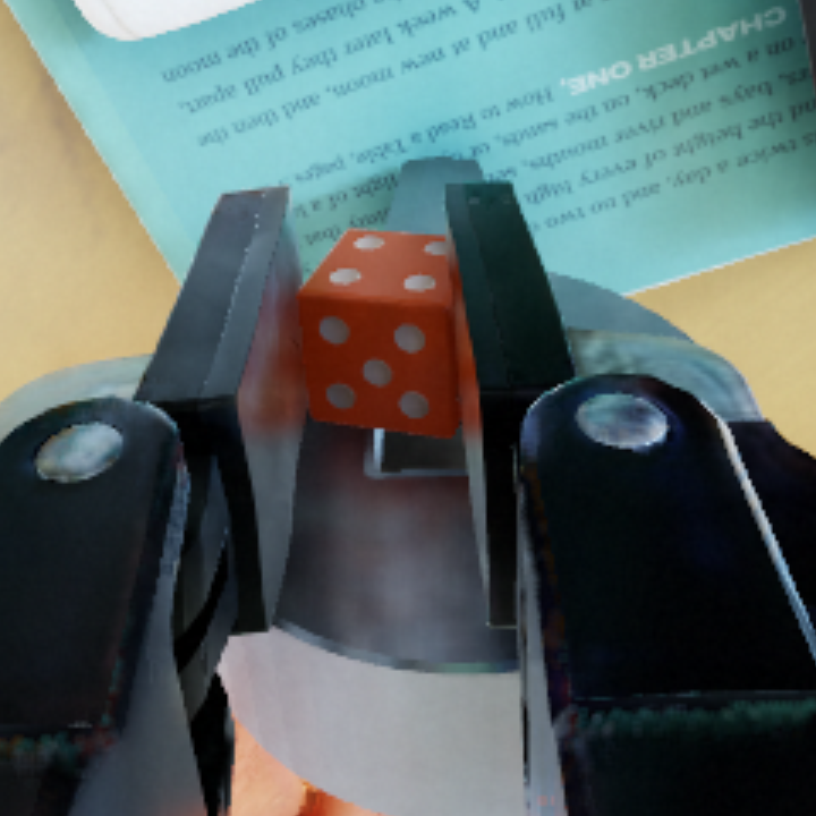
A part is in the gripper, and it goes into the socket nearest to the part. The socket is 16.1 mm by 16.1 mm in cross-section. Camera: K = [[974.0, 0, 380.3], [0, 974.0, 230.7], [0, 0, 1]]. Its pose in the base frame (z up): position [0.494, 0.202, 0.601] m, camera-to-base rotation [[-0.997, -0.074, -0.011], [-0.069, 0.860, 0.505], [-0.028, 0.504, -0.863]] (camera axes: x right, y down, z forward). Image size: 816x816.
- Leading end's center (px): x=401, y=390
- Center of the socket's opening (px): x=455, y=412
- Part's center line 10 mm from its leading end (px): x=395, y=305
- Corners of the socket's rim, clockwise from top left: x=378, y=364, x=527, y=360, x=545, y=467, x=373, y=471
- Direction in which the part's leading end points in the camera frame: [0.07, 0.90, 0.42]
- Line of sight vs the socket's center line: 49°
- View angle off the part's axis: 56°
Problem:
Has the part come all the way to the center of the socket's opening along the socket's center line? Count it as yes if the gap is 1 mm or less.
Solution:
Yes
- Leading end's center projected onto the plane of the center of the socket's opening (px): x=401, y=397
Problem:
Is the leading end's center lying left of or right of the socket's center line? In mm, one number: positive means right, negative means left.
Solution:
-5.4
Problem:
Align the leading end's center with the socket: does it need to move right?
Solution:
Yes
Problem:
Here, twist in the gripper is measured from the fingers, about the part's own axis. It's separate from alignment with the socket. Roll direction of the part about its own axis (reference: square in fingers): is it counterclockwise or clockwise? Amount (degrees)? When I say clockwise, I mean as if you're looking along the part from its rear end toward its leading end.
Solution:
18° clockwise
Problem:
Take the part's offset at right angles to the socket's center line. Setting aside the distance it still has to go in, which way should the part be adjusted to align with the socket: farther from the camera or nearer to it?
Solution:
Nearer
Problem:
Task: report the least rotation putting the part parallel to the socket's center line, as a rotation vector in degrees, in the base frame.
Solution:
[-5, -1, -1]
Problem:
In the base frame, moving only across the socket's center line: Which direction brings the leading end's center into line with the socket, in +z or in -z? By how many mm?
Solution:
2.5 mm +z
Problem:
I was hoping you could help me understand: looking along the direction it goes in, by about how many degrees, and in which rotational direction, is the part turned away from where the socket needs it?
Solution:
16° clockwise
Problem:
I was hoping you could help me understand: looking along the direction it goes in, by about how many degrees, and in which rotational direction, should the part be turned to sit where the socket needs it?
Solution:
16° counterclockwise
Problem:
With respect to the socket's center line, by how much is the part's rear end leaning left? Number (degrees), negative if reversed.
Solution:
1
